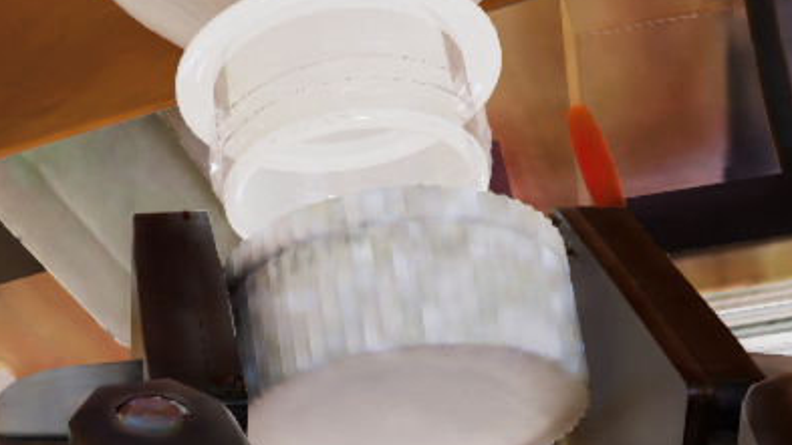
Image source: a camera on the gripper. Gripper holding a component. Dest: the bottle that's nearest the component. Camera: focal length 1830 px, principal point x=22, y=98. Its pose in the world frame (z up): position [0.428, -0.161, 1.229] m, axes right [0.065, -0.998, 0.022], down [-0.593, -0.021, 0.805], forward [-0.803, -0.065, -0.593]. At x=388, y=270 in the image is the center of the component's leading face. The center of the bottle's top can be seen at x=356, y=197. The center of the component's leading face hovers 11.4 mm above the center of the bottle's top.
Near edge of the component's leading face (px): x=375, y=183
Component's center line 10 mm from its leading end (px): x=404, y=372
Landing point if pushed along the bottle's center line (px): x=371, y=164
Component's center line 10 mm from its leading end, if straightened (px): x=404, y=370
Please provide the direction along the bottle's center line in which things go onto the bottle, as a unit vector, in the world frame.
[0.00, 0.00, -1.00]
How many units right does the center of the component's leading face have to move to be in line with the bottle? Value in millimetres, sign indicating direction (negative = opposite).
-1.8
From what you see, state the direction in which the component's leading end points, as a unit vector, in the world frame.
[0.03, 0.01, -1.00]
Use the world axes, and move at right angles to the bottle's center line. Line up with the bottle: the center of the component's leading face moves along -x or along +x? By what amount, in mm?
5.5 mm -x
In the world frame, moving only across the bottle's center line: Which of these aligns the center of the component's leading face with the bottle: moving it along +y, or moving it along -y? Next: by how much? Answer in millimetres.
0.2 mm +y
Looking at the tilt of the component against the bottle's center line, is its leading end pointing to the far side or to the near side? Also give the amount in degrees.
2° to the near side
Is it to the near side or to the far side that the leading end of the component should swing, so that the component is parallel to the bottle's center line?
Far side
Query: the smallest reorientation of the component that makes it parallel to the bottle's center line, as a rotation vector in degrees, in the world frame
[0, 2, 0]
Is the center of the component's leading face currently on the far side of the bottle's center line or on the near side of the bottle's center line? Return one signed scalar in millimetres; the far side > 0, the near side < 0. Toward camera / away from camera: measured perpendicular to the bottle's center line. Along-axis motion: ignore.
-5.2
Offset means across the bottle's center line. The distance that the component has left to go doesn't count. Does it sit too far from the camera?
No.
